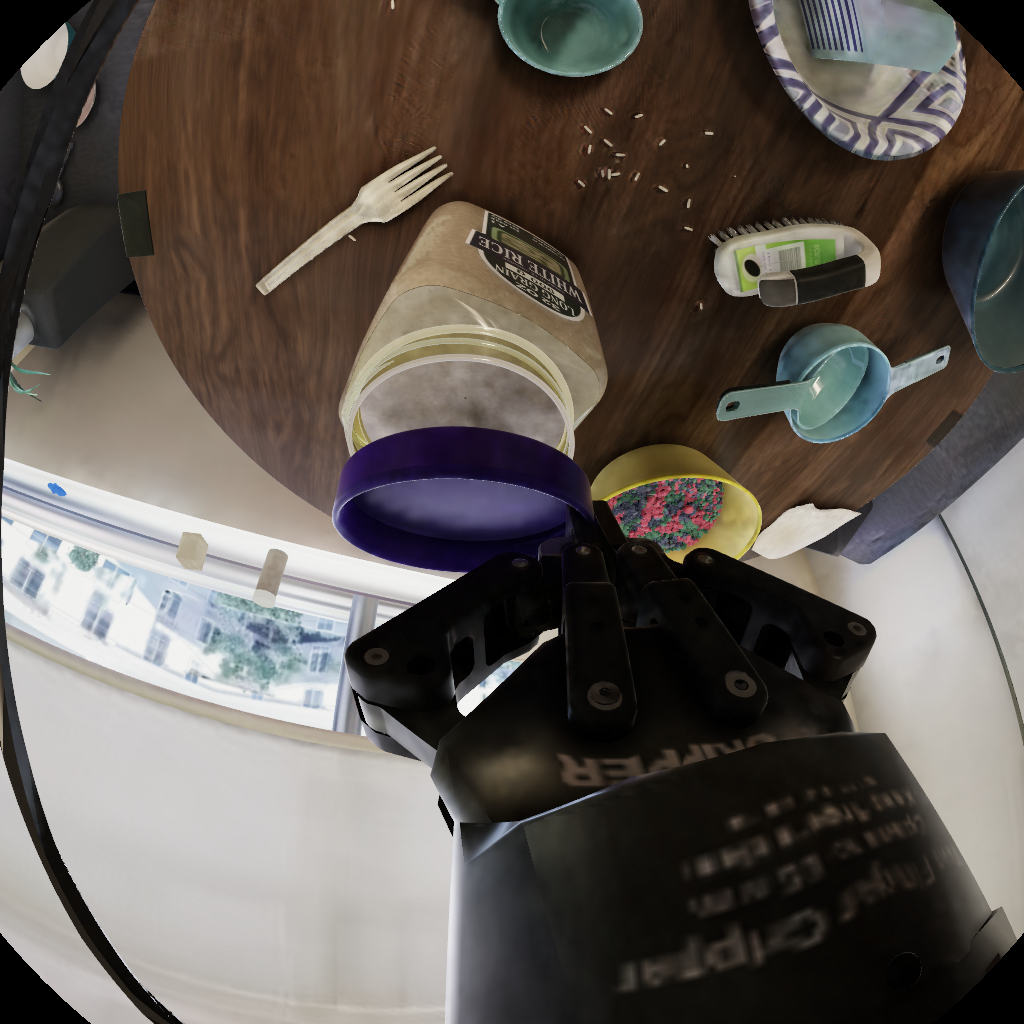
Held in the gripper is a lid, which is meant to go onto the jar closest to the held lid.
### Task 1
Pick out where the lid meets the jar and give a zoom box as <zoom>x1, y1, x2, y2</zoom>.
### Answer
<zoom>270, 290, 730, 750</zoom>
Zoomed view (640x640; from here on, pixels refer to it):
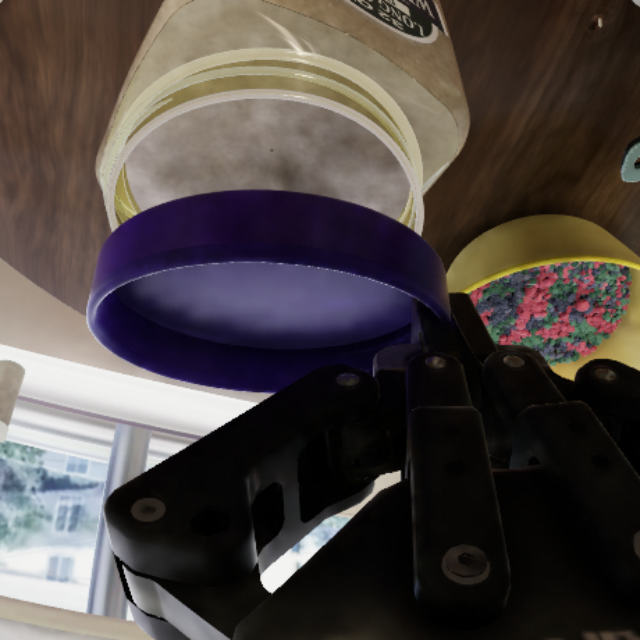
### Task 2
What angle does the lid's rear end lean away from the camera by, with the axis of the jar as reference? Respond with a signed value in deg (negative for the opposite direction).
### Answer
+14
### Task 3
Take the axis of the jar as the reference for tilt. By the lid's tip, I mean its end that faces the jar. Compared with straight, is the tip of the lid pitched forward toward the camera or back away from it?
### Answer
The tip is pitched forward toward the camera.
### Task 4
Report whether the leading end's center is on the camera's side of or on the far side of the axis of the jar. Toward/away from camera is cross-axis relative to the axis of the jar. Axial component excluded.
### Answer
Far side
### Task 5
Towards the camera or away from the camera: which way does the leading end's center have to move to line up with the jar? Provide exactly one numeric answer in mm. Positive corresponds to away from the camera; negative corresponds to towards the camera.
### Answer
-7.6
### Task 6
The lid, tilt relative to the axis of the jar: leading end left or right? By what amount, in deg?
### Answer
Left, 2 deg
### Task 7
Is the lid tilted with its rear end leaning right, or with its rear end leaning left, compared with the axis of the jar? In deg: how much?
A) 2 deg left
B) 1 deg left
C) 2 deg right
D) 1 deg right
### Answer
C
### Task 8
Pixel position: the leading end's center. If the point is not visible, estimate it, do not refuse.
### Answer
[272, 284]
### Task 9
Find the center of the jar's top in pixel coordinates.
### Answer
[262, 226]
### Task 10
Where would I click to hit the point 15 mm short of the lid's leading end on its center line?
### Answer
[270, 337]
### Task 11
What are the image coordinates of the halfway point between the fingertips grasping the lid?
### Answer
[438, 325]
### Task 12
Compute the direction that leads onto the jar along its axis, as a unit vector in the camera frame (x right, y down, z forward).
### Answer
[0.00, -0.79, 0.61]
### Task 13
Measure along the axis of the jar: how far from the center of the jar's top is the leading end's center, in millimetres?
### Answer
13.8 mm
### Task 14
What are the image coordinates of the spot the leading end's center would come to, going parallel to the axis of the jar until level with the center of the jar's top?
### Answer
[275, 247]
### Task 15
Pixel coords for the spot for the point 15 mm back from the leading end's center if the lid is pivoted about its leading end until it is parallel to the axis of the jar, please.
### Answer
[268, 330]
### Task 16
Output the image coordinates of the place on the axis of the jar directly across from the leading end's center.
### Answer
[258, 264]
